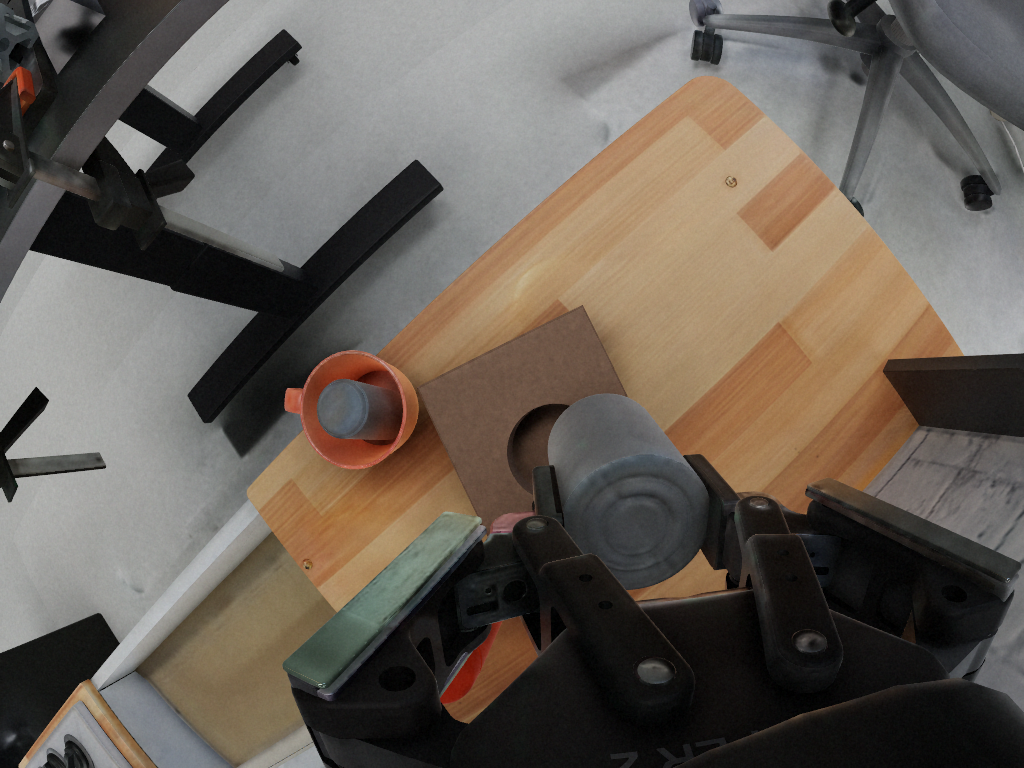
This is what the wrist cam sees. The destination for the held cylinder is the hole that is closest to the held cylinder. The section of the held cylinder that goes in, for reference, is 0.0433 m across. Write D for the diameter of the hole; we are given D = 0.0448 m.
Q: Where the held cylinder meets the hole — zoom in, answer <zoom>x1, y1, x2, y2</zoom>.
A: <zoom>450, 260, 780, 590</zoom>
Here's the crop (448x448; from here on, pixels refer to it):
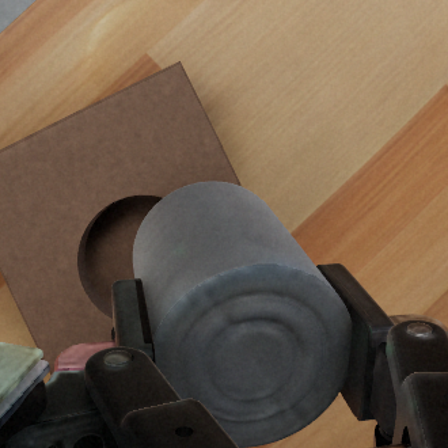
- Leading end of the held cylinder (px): (208, 254)
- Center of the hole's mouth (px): (143, 261)
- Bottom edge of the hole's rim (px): (142, 326)
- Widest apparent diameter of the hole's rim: 133 px
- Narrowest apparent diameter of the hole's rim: 131 px
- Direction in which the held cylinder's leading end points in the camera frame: [0.01, -0.25, 0.97]
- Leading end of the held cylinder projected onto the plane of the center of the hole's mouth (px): (203, 243)

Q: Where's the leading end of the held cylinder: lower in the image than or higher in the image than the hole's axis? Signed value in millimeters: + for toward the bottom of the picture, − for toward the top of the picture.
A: -6.3

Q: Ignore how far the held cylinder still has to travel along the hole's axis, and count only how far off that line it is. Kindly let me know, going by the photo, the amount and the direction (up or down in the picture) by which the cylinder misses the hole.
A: Up, 6.3 mm

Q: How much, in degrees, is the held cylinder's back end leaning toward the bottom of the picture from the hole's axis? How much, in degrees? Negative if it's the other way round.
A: 15.4

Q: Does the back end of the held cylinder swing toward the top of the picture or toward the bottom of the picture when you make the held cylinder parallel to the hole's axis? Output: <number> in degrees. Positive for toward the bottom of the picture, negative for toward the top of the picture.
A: -15.4

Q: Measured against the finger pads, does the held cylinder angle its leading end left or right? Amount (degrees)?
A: 0.1° right

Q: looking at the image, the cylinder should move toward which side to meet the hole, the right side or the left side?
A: the left side
